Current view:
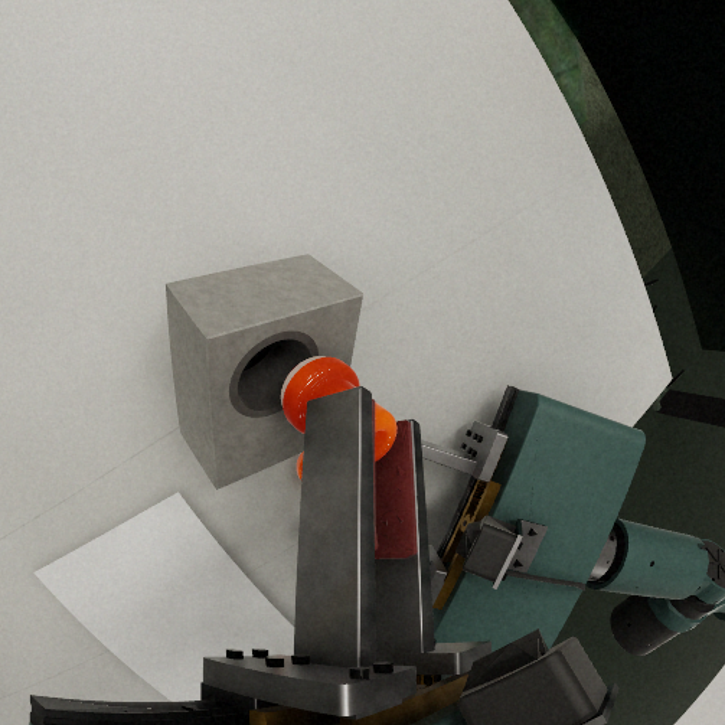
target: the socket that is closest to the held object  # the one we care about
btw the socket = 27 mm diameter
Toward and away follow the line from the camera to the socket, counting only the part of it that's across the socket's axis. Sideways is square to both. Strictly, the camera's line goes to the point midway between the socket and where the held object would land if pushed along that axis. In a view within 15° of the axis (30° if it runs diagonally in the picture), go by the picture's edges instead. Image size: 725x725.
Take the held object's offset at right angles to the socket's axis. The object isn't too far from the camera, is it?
Yes, it is.
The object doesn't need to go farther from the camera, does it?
No, it doesn't.
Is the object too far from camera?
Yes
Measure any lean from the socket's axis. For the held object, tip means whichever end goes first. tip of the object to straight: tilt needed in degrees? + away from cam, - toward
-11°
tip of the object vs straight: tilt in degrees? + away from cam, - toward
+11°
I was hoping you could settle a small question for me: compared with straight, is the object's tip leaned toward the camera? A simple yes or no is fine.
No
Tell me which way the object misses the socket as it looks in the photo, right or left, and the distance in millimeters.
Right, 5.6 millimeters
